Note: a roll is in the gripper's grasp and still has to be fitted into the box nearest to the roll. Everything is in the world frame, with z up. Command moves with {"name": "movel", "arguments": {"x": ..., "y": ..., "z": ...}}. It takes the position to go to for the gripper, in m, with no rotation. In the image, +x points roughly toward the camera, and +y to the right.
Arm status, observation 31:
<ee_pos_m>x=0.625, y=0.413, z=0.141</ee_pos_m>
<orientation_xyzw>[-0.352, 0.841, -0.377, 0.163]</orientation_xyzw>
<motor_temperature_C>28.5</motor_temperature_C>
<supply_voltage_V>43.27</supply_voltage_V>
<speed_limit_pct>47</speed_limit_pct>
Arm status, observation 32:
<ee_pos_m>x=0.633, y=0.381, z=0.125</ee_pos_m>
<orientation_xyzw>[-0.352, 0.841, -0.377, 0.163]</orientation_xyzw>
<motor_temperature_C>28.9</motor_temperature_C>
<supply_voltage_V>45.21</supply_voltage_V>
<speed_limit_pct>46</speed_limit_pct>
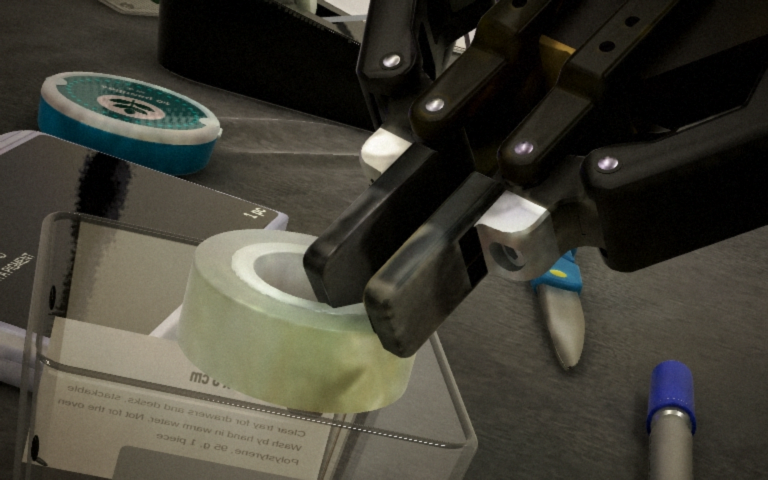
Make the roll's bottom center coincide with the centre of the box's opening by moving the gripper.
{"name": "movel", "arguments": {"x": 0.610, "y": 0.371, "z": 0.122}}

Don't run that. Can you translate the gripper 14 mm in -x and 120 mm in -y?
{"name": "movel", "arguments": {"x": 0.619, "y": 0.261, "z": 0.125}}

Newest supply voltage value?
45.21 V
